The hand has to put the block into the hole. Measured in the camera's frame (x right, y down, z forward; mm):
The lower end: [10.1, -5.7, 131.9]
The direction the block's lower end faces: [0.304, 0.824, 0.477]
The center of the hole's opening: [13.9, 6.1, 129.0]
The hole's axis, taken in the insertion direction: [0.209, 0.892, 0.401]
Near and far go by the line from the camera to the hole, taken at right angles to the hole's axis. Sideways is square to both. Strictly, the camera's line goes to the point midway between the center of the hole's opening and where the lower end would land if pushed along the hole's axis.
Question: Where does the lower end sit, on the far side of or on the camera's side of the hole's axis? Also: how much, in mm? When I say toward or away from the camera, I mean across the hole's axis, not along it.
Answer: far side, 7.5 mm

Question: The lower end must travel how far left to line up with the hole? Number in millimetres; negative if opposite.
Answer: -1.7

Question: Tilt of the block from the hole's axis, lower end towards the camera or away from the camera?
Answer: away

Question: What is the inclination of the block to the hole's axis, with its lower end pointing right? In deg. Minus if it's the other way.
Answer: 6
